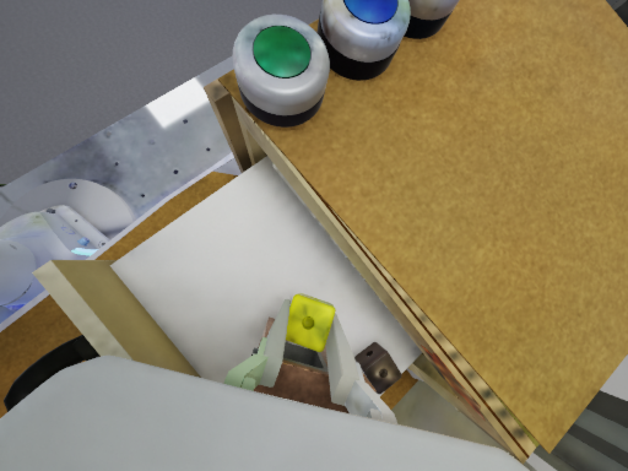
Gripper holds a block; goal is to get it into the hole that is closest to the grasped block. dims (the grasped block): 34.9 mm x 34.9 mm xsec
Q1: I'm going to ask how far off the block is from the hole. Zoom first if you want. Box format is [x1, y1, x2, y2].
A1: [250, 260, 380, 390]
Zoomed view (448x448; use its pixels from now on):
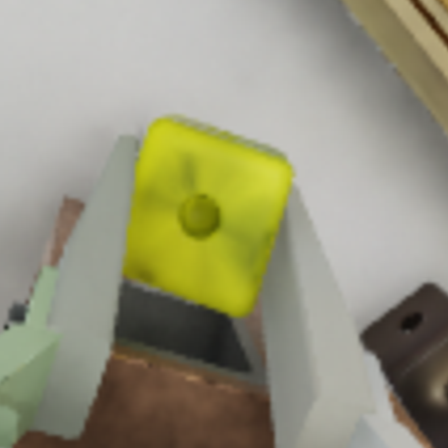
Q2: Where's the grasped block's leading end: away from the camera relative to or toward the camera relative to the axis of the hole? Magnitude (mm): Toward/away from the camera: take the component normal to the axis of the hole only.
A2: Unclear from this view: somewhere between 9.0 mm toward and 4.0 mm away. A closer look or another angle would help.
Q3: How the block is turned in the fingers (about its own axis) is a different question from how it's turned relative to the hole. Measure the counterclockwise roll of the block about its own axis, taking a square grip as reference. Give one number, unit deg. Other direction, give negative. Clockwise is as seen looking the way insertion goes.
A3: -10
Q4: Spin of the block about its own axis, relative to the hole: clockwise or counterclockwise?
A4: Clockwise
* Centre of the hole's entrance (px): [167, 321]
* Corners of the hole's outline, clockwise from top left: [93, 274], [228, 314], [255, 377], [91, 329]
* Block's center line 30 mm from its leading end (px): [219, 154]
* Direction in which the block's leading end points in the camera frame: [-0.32, 0.93, -0.18]
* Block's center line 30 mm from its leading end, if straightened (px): [218, 154]
